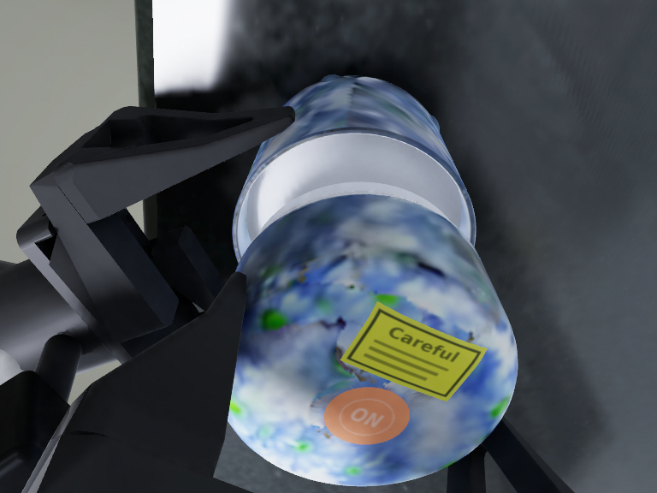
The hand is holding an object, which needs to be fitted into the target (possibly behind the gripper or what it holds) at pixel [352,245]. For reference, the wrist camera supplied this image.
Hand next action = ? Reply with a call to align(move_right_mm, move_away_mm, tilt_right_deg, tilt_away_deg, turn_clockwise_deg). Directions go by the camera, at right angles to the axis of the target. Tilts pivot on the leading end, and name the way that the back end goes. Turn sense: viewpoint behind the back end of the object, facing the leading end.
align(-1.1, -13.7, -2, 1, 0)
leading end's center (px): (356, 282)
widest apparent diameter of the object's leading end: 222 px
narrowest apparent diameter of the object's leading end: 180 px
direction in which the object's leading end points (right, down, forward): [0.00, -0.53, 0.85]
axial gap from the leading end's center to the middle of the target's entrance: 4 mm
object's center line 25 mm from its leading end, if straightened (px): (357, 328)
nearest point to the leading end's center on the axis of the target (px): (352, 251)
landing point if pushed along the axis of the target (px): (356, 275)
